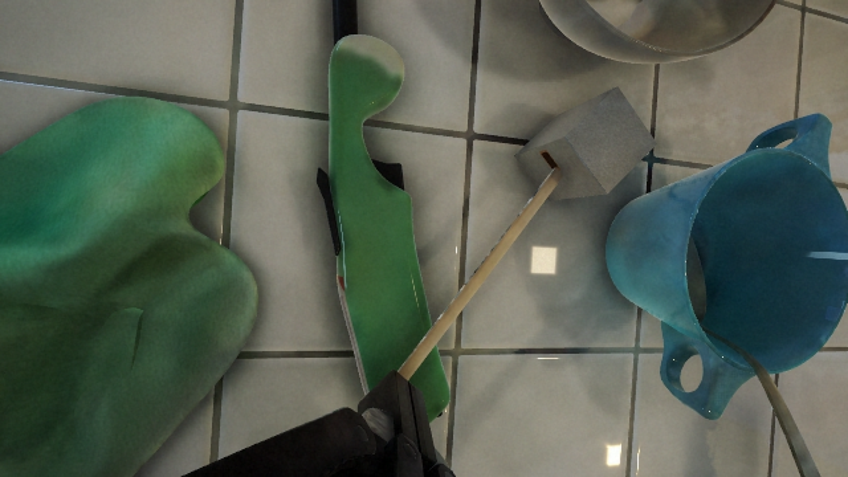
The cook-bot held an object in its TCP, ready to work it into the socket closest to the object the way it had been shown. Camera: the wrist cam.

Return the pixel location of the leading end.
(559, 171)

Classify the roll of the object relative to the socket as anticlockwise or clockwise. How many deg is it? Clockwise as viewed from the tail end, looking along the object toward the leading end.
Unclear from this view: somewhere between 30° clockwise and 14° anticlockwise. A closer look or another angle would help.

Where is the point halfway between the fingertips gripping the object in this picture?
(389, 395)

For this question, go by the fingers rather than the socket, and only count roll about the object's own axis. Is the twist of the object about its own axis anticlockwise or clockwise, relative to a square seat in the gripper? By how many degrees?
Hard to tell from this view: somewhere between 27° clockwise and 17° anticlockwise. A closer look or another angle would help.

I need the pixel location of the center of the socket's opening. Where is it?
(549, 160)

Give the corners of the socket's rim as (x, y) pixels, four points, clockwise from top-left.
(540, 153), (546, 151), (559, 168), (553, 169)

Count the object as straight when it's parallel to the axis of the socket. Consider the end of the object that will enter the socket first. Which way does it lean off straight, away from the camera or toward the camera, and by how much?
Away from the camera, 2°

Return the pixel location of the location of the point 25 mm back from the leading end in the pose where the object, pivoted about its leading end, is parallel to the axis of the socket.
(522, 206)

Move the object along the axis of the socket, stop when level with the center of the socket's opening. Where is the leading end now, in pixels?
(560, 170)

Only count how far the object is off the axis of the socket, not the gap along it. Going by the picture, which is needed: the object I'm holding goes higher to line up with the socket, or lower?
higher

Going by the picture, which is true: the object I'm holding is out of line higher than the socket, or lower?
lower

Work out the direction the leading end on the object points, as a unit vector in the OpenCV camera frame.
[0.62, -0.75, 0.21]

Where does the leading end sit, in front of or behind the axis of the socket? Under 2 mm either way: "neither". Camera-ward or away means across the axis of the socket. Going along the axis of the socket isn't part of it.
neither

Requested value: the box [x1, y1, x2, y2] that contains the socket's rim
[540, 151, 559, 169]

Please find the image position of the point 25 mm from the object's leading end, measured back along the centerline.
(528, 211)
